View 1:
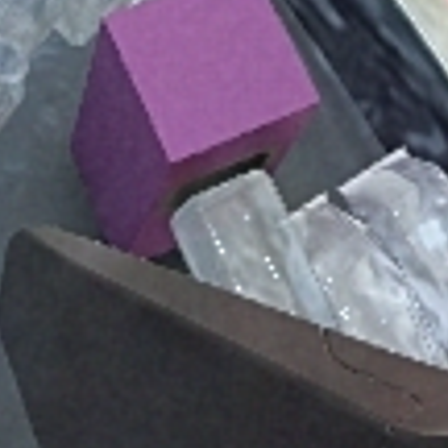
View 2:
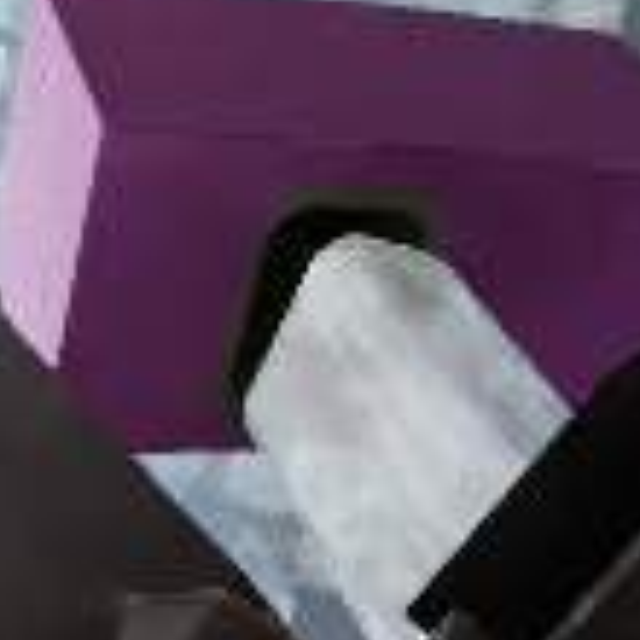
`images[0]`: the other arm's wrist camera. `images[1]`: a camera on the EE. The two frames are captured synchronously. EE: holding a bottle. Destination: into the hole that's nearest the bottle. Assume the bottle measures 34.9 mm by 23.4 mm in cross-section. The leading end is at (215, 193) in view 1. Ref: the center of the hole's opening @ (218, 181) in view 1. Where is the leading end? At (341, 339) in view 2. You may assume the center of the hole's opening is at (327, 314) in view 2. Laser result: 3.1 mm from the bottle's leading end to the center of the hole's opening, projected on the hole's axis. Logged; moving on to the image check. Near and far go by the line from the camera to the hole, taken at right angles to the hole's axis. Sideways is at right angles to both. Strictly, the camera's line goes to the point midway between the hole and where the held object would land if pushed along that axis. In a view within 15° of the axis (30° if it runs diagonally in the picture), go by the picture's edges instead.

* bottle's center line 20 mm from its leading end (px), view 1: (242, 248)
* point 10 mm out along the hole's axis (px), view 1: (230, 208)
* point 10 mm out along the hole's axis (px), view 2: (350, 355)

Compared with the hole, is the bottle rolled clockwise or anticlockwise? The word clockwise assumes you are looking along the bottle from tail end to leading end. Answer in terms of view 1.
clockwise

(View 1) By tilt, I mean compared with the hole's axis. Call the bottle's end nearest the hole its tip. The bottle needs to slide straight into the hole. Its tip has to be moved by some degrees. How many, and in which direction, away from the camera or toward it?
3.1 degrees, away from the camera.

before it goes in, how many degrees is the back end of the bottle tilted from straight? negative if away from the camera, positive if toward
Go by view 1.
-3.1°
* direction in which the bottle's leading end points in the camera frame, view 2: [-0.36, -0.55, 0.75]

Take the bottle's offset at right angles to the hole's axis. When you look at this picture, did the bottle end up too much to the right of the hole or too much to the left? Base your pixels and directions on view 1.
left

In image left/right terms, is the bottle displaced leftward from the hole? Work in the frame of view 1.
Yes

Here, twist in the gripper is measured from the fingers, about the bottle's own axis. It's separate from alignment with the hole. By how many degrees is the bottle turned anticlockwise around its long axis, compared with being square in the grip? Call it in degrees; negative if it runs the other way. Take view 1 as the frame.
13.6
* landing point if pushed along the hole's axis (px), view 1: (212, 185)
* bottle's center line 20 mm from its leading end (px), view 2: (396, 418)
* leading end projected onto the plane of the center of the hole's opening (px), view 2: (334, 327)

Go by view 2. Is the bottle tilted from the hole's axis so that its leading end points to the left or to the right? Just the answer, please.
left
